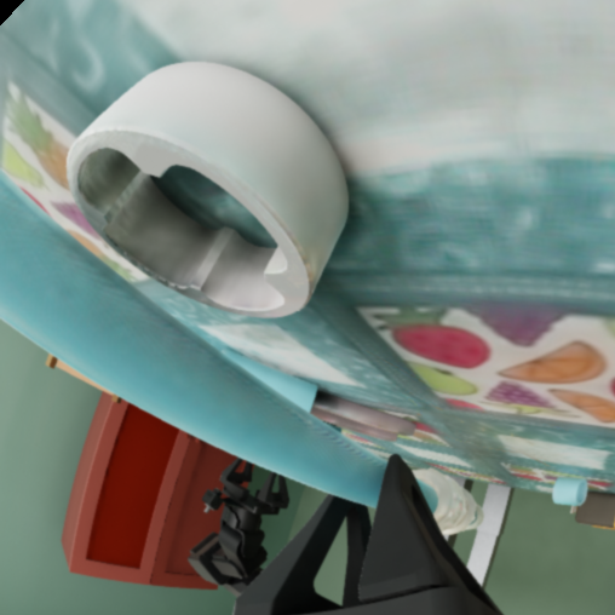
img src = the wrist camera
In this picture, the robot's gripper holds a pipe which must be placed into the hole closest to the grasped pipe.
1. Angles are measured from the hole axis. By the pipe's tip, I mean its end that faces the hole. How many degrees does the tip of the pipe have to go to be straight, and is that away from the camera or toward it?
6°, away from the camera
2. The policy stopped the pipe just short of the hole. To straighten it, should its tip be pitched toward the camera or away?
Its tip should be pitched away from the camera.
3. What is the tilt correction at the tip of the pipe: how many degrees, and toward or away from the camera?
6° away from the camera
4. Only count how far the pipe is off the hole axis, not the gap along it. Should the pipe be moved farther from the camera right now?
Yes
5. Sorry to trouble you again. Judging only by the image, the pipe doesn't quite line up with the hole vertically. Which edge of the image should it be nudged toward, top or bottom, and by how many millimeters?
Top, 2.3 mm
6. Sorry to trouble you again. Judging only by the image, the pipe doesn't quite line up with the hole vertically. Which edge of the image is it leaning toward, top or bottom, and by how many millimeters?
Bottom, 2.3 mm
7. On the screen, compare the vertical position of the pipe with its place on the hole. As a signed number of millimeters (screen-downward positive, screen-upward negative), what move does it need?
-2.3 mm
